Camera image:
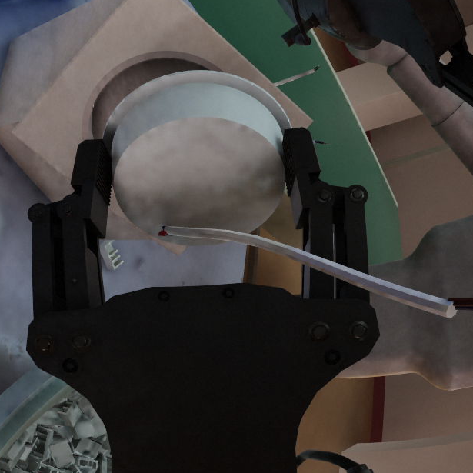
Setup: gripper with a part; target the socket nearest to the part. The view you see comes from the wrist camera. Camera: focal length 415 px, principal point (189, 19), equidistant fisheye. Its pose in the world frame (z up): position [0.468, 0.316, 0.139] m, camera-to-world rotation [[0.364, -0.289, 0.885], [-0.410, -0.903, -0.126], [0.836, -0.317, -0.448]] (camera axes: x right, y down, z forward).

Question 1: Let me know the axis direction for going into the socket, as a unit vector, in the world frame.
[0.86, 0.00, -0.50]

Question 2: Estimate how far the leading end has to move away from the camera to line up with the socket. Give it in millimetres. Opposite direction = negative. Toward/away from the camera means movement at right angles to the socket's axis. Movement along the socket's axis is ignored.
5.4

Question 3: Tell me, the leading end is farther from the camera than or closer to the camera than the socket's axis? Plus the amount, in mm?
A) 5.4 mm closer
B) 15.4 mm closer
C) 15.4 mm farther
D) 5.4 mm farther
A

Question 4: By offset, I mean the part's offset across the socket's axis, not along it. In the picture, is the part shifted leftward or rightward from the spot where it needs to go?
It's shifted rightward.

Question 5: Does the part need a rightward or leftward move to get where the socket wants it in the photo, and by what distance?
Leftward, 11.1 mm

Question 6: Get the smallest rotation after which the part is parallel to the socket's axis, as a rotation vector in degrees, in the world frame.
[-4, 10, -8]

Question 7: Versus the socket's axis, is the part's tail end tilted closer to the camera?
No

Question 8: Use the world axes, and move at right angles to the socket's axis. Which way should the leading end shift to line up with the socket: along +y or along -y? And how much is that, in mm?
2.8 mm -y

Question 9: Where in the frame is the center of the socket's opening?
(166, 133)

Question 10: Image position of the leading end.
(198, 156)

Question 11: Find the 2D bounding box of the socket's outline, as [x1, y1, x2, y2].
[88, 58, 242, 200]

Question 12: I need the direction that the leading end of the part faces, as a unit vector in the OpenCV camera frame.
[-0.01, -0.29, 0.96]

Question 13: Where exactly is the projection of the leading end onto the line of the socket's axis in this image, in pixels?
(172, 174)

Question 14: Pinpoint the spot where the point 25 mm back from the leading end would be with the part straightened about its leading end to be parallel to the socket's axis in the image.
(207, 186)
